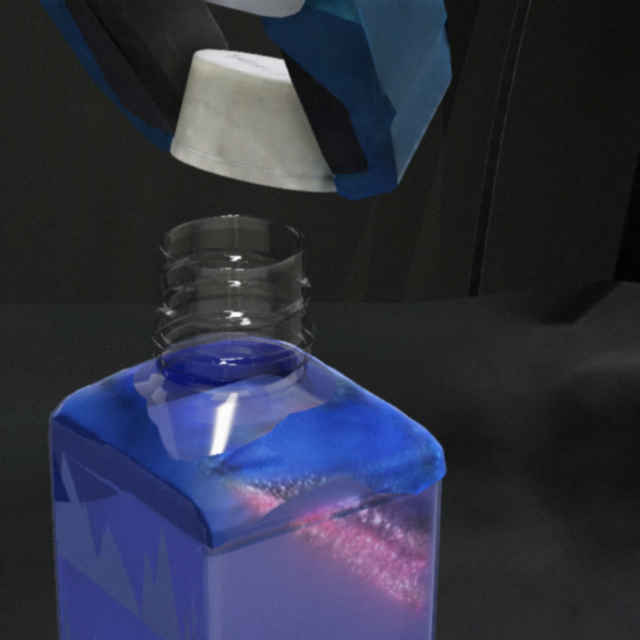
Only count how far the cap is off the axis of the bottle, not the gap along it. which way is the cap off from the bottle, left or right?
right
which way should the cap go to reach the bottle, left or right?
left
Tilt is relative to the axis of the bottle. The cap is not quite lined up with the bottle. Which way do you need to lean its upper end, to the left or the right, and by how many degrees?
To the left, 12°
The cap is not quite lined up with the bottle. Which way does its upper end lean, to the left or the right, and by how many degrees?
To the right, 12°
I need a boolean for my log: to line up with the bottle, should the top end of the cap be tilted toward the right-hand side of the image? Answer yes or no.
no
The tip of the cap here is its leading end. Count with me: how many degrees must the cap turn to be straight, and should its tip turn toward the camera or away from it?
11 degrees, away from the camera.
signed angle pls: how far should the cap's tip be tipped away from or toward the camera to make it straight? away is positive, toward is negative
+11°
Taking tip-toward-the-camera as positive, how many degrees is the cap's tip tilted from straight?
11 degrees
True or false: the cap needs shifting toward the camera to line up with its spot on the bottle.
True
